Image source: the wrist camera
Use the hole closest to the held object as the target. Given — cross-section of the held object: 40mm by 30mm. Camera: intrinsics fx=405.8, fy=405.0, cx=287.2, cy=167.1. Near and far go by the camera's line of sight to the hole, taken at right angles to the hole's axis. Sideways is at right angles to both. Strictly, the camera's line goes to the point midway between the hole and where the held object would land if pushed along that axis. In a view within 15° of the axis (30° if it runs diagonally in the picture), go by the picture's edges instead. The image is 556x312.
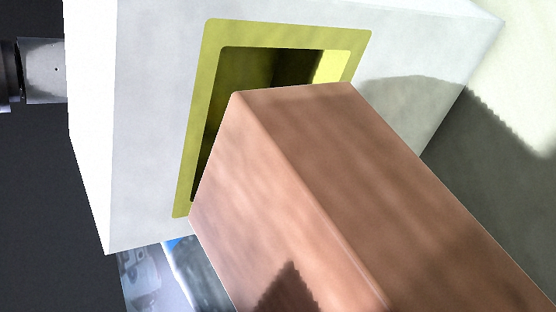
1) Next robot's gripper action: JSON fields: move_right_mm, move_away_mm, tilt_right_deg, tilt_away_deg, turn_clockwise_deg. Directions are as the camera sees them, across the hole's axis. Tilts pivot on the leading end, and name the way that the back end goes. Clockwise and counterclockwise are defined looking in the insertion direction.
{"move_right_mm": 3.9, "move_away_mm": 4.9, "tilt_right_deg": 1, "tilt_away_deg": -9, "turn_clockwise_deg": -1}
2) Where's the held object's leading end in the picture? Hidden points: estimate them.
(263,151)
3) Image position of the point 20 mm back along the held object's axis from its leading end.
(311,220)
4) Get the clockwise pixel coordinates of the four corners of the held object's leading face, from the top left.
(231,88), (348,77), (282,189), (185,218)
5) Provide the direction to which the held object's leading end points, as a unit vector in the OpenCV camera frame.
[-0.53, -0.73, 0.43]
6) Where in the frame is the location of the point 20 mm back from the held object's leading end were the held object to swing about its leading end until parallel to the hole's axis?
(308,214)
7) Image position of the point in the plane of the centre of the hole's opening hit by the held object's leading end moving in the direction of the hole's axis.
(246,128)
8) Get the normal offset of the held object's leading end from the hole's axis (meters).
0.0063
